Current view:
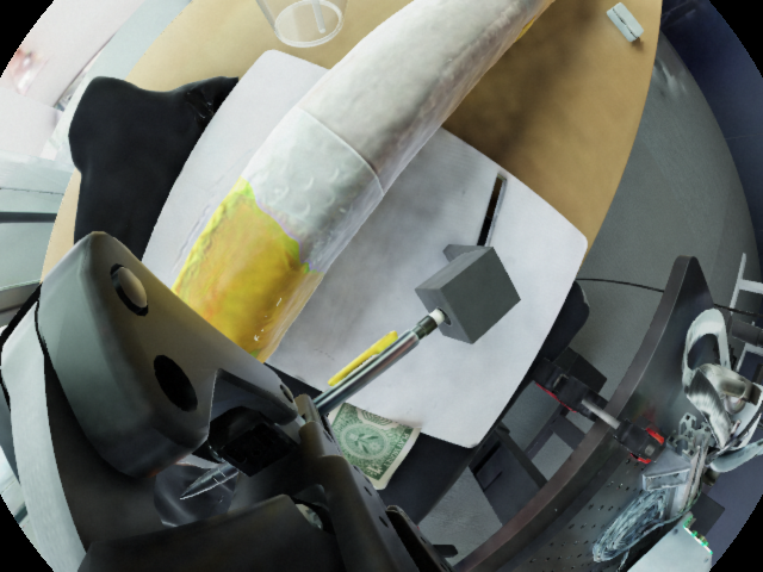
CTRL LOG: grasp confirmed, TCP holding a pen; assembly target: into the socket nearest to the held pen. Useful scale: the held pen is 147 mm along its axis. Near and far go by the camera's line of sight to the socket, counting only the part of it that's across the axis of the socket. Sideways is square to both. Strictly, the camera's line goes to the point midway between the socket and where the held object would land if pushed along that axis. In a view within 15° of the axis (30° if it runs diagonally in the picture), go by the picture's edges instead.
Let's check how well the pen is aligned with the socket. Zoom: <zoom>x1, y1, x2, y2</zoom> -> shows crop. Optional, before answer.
<zoom>360, 270, 480, 390</zoom>
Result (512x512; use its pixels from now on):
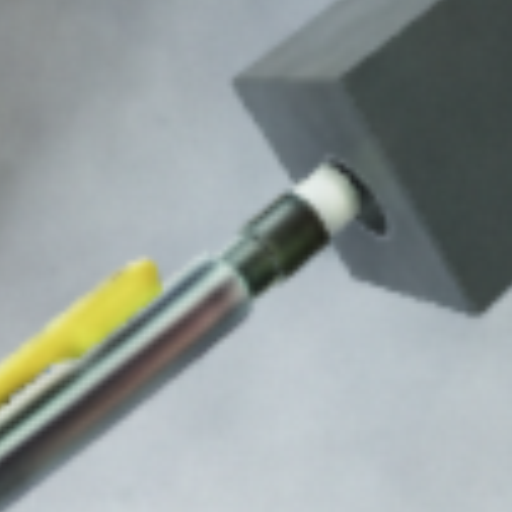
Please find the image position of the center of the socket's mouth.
(357, 198)
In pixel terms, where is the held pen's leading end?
(342, 188)
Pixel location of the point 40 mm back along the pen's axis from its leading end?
(45, 428)
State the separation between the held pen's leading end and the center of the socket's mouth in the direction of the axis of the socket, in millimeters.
1.8 mm
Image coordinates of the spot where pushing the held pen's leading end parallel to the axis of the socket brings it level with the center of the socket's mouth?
(354, 177)
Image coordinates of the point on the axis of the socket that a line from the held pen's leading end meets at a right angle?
(344, 208)
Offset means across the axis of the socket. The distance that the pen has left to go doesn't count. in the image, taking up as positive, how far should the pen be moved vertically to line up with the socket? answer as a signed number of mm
-1.9 mm
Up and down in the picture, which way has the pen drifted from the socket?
Up
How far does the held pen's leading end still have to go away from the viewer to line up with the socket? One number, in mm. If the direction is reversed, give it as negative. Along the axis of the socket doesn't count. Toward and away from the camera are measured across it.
3.5
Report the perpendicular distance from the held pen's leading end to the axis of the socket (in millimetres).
4.0 mm
